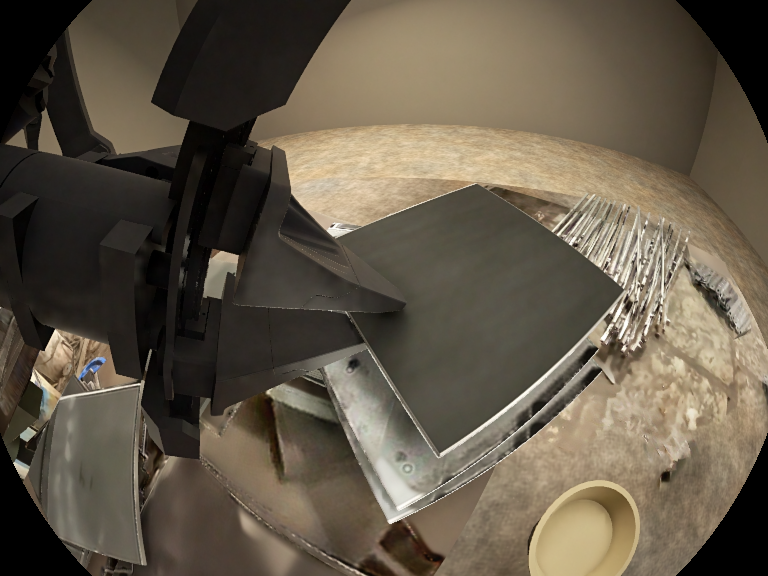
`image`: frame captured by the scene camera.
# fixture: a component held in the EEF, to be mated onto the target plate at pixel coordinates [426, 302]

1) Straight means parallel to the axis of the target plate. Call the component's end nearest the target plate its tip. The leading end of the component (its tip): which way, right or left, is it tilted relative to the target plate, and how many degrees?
Right, 2°
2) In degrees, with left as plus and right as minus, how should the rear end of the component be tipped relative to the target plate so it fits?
-2°
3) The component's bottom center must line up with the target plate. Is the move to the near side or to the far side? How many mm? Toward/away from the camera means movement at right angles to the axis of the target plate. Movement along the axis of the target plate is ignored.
Near side, 9 mm
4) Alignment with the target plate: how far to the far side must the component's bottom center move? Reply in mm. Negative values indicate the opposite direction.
-9
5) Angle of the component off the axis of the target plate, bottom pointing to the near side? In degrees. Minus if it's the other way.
-4
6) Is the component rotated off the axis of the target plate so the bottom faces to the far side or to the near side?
Far side
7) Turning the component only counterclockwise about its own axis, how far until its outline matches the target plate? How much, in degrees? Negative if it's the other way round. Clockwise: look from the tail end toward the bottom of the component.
0
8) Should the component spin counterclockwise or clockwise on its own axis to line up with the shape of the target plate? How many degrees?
0°
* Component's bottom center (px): (469, 272)
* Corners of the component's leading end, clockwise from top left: (312, 253), (476, 187), (623, 295), (438, 459)
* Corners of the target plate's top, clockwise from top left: (288, 292), (459, 224), (563, 309), (359, 443)
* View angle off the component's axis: 45°
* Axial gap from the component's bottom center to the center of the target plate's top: 17 mm
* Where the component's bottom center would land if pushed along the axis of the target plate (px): (465, 295)
